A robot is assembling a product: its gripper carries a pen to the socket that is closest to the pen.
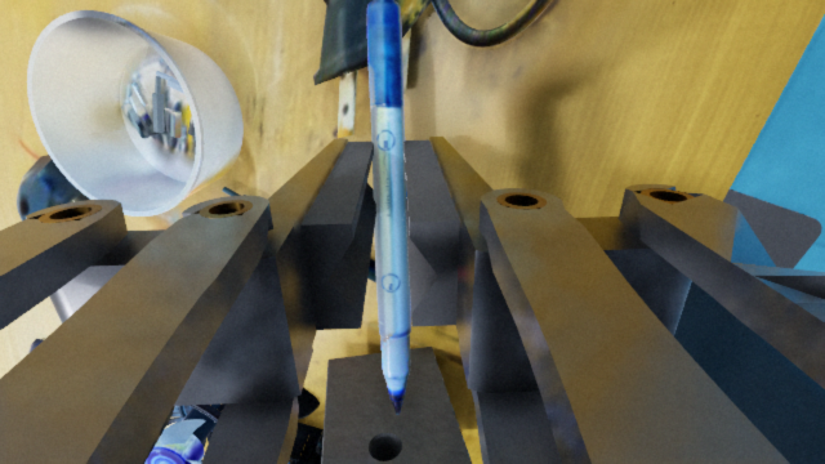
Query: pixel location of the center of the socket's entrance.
[385, 446]

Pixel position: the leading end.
[398, 414]

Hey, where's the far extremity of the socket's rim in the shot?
[384, 432]

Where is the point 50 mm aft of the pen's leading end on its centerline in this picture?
[392, 263]

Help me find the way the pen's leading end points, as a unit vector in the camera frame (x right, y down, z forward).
[0.03, 0.99, 0.15]

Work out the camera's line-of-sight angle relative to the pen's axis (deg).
56.4°

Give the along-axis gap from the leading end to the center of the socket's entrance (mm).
12 mm

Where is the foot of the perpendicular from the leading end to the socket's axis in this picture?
[383, 417]

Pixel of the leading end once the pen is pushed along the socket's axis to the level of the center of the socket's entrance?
[399, 442]

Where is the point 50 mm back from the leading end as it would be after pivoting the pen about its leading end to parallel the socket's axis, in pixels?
[390, 275]

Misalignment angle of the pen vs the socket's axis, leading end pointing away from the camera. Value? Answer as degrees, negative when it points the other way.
-11.0

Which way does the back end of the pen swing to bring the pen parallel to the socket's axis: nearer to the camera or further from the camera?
nearer

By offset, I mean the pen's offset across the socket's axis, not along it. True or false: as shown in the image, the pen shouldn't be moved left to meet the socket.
False

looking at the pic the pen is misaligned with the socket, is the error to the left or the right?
to the right

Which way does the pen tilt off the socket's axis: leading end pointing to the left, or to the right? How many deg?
left, 1.3°

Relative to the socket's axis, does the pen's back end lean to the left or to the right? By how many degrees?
right, 1.3°

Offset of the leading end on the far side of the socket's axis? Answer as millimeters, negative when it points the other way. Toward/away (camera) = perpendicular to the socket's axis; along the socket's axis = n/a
1
